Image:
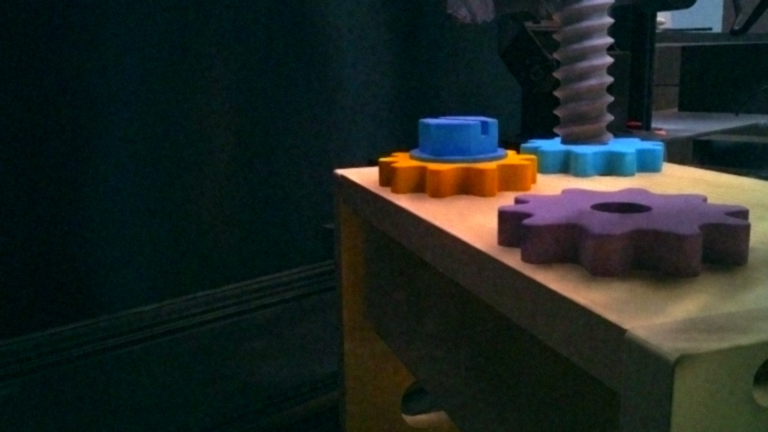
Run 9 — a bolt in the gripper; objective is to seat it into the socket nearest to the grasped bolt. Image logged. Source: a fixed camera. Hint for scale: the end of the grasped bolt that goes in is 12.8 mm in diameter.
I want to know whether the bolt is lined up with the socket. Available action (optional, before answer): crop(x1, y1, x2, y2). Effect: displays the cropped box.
crop(398, 0, 768, 370)
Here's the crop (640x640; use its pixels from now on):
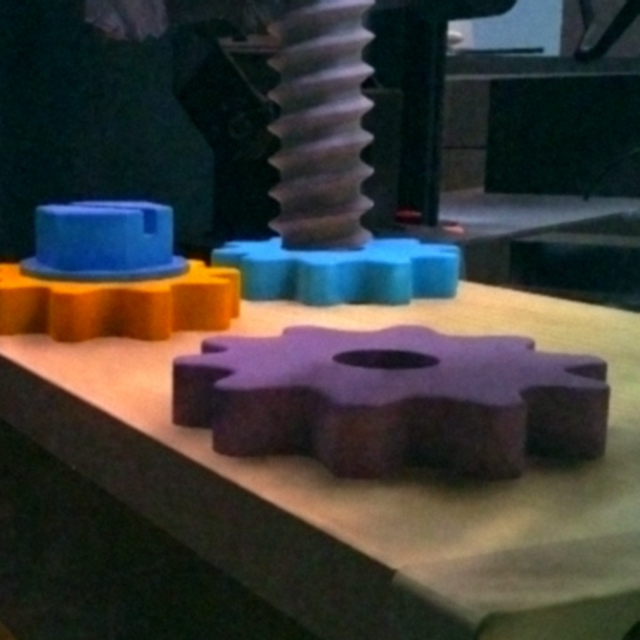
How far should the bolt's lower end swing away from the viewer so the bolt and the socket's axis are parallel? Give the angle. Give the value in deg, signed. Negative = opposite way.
1
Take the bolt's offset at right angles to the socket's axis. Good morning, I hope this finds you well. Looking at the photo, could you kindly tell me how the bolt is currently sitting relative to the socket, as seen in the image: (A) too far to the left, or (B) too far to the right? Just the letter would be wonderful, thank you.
A
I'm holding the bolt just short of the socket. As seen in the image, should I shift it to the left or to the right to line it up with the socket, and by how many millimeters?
To the right, 7.8 mm
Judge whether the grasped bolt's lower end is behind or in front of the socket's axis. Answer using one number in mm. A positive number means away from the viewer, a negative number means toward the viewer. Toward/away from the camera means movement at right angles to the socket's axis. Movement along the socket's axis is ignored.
-5.2
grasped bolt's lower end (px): [325, 248]
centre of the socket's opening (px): [385, 358]
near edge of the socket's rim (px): [386, 369]
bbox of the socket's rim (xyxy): [332, 349, 439, 369]
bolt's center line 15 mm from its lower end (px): [325, 126]
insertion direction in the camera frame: [0.02, 0.98, 0.21]
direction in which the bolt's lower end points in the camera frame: [0.05, 0.98, 0.18]
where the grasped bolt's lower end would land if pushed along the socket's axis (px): [321, 364]
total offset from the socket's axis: 9.4 mm
